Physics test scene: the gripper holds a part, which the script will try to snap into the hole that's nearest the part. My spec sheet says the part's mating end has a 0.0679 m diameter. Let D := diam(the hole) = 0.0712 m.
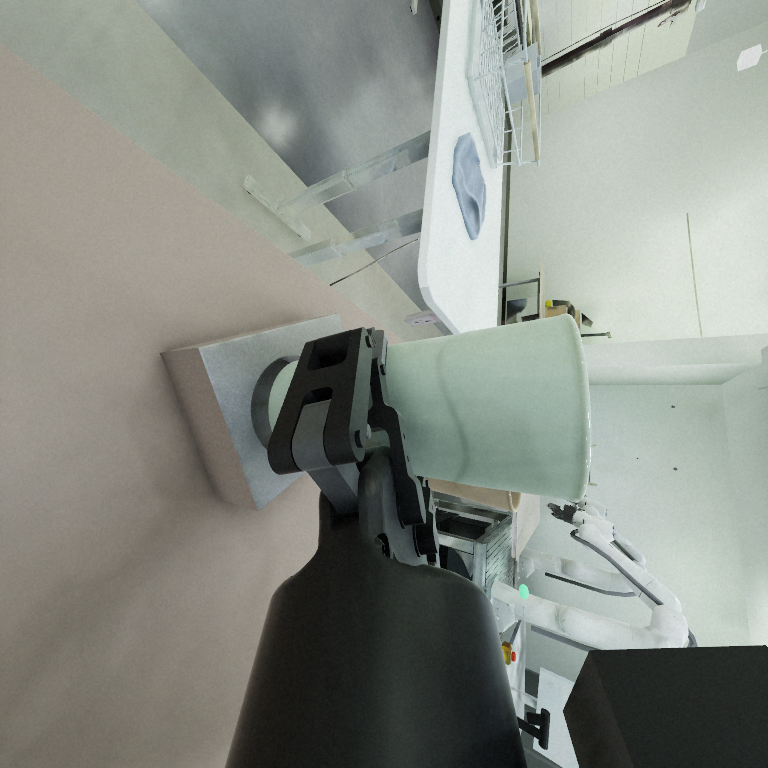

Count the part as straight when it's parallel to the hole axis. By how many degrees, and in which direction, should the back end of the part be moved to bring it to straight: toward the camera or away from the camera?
9°, toward the camera
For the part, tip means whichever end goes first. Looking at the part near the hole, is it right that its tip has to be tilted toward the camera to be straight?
No
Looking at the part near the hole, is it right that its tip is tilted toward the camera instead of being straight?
Yes
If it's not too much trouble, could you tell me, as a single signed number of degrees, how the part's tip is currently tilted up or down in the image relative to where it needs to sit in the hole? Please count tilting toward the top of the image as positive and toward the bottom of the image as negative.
-2°
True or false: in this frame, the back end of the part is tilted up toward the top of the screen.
True
